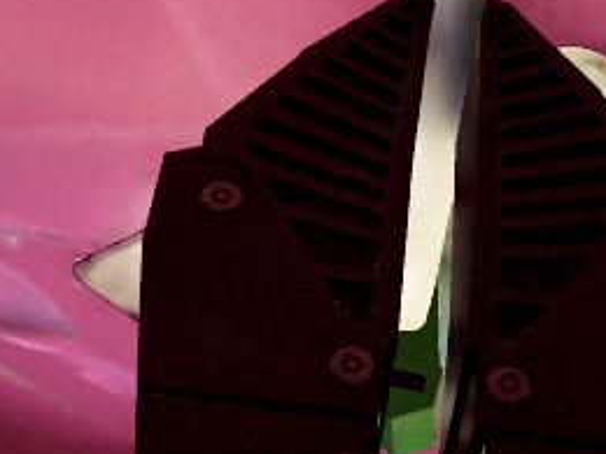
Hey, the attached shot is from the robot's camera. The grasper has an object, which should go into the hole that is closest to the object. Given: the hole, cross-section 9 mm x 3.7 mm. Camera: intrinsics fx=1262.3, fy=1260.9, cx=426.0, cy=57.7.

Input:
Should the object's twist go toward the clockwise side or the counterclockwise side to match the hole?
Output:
clockwise
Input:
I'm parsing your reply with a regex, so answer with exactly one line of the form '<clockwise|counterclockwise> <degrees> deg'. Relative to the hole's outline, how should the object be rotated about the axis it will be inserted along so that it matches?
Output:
clockwise 15 deg
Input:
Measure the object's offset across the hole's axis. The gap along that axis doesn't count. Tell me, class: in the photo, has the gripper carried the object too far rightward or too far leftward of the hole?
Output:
It has carried it too far rightward.
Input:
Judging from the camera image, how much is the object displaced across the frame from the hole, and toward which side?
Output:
1.0 mm toward the right
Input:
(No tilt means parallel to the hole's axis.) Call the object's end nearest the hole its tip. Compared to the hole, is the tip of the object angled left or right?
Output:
Left.
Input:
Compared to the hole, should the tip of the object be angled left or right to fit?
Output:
Right.
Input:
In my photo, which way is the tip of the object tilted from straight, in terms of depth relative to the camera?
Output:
Toward the camera
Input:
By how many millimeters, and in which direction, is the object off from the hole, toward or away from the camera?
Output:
2.2 mm away from the camera
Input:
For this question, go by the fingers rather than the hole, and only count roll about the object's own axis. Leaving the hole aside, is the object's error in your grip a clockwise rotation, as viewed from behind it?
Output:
No
